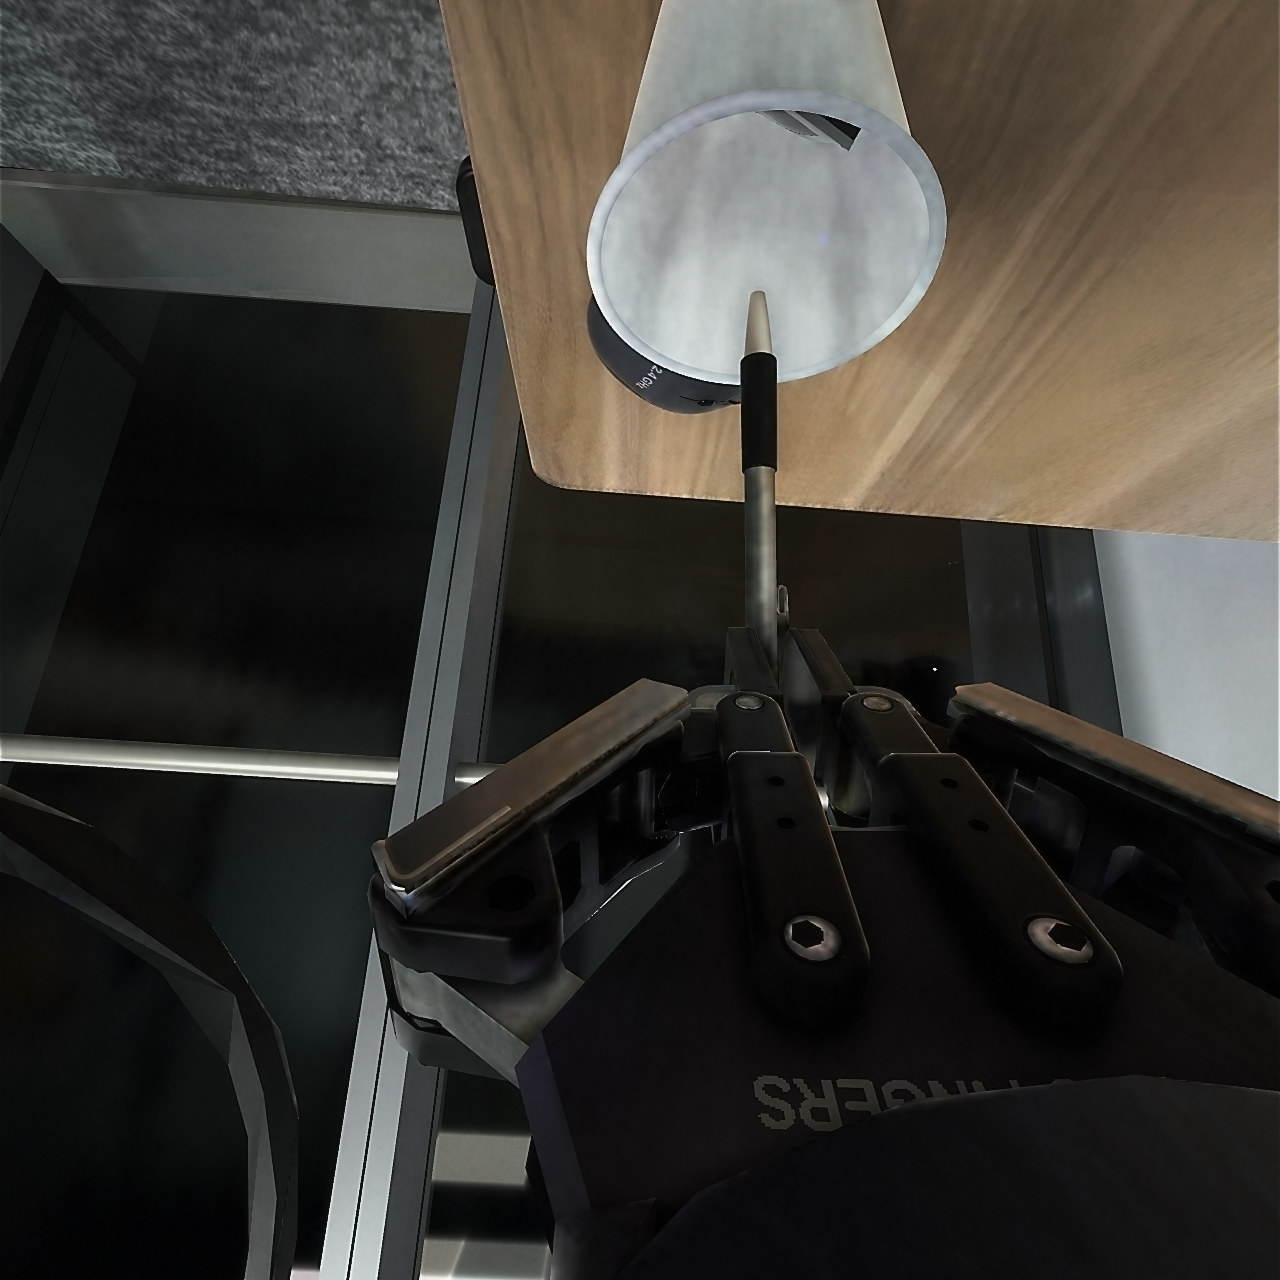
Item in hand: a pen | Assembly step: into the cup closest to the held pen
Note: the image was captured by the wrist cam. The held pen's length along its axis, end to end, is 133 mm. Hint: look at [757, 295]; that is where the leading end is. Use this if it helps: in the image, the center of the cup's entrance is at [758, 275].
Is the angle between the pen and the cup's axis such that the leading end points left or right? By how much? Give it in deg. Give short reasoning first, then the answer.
Leading end at [757, 295]
50 mm back along its center line: [759, 476]
If it were straight, that would be at [756, 460]
The difference has a component of 3.4 px right
At about 4.05 px/mm, that's 3.4 / 4.05 = 0.8 mm
Its tail end leans asin(0.8 / 50) = 1° that way, so its leading end points left
So: Left, 1 deg
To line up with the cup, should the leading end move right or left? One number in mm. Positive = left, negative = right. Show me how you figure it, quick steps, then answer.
Leading end at [757, 295], cup at [758, 275]
Gap along the axis ≈ 1.1 mm
Pushed straight in, it lands at [757, 291]
Its miss has a component of 0.6 px left
Scale that way ≈ 3.88 px/mm
Offset = 0.6 / 3.88 = 0.2 mm
So: -0.2
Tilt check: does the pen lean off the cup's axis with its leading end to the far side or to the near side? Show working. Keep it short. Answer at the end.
If it were straight, the pen would be seen about 46° from end-on
It's seen about 57° from end-on
Its tail end leans 57 - 46 = 11° to the far side, so its leading end points to the near side
So: Near side
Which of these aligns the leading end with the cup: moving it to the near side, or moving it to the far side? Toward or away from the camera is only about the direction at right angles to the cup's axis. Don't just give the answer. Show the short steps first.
Leading end at [757, 295], cup at [758, 275]
Gap along the axis ≈ 1.1 mm
Pushed straight in, it lands at [757, 291]
Its miss has a component of 16.5 px to the far side
Scale that way ≈ 2.99 px/mm
Offset = 16.5 / 2.99 = 5.5 mm
So: Near side
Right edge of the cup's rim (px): [927, 262]
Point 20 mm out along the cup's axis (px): [758, 339]
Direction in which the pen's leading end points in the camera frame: [0.01, -0.99, 0.12]
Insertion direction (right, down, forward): [0.06, -0.95, 0.30]
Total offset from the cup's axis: 5.5 mm
